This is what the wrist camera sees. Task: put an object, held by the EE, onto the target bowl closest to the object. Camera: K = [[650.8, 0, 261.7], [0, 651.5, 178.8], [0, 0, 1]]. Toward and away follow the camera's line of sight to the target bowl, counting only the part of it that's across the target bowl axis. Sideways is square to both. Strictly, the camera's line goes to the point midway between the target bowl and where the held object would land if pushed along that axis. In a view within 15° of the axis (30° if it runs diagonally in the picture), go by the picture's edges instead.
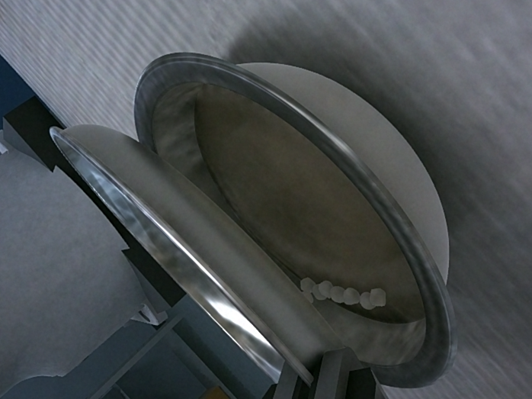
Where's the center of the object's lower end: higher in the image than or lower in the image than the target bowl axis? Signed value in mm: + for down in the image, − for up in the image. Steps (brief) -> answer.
Leading end at (239, 263), target bowl at (270, 236)
Gap along the axis ≈ 14.4 mm
Pushed straight on, it lands at (269, 235)
Its miss has a component of 1.7 px up in the image
Scale that way ≈ 3.01 px/mm
Offset = 1.7 / 3.01 = 0.6 mm
=> -0.6
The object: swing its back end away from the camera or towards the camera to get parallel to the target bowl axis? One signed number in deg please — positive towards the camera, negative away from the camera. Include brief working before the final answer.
Leading end at (239, 263)
10 mm back along its center line: (217, 285)
If it were straight, that would be at (218, 284)
The difference has a component of 2.0 px away from the camera
At about 0.93 px/mm, that's 2.0 / 0.93 = 2.2 mm
Its back end leans asin(2.2 / 10) = 13° that way, so its leading end points towards the camera
=> 13
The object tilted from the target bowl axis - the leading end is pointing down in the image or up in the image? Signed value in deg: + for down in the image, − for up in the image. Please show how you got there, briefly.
Leading end at (239, 263)
10 mm back along its center line: (217, 285)
If it were straight, that would be at (218, 284)
The difference has a component of 0.4 px down in the image
At about 3.16 px/mm, that's 0.4 / 3.16 = 0.1 mm
Its back end leans asin(0.1 / 10) = 1° that way, so its leading end points up in the image
=> -1
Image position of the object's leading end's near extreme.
(262, 243)
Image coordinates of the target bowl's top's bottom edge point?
(417, 390)
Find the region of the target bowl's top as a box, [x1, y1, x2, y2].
[131, 56, 452, 390]
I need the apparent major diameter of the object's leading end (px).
364
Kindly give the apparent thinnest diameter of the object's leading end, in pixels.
48
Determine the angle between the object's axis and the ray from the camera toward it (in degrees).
83
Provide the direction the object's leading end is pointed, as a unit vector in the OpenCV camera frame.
[0.70, -0.67, 0.24]
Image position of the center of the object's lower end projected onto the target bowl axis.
(241, 264)
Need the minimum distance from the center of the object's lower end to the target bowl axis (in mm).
0.6
